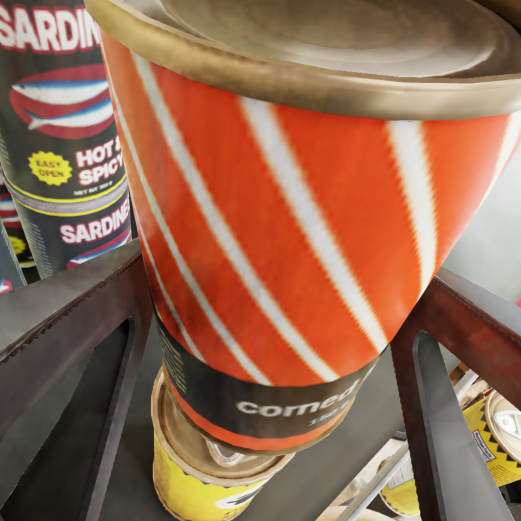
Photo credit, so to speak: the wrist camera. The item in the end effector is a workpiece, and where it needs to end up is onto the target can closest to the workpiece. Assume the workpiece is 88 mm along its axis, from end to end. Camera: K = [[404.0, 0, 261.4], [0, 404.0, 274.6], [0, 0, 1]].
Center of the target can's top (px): (233, 397)
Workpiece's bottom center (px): (262, 355)
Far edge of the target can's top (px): (259, 334)
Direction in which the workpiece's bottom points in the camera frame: [-0.09, 0.63, 0.77]
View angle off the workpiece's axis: 29°
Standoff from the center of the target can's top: 32.8 mm
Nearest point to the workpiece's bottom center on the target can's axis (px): (250, 350)
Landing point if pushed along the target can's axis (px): (242, 400)
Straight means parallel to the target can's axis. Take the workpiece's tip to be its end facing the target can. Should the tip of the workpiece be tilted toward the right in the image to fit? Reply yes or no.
no
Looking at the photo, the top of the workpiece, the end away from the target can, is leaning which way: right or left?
left
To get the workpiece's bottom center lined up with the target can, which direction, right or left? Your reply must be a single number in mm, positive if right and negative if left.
-3.5
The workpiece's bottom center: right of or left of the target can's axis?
Right
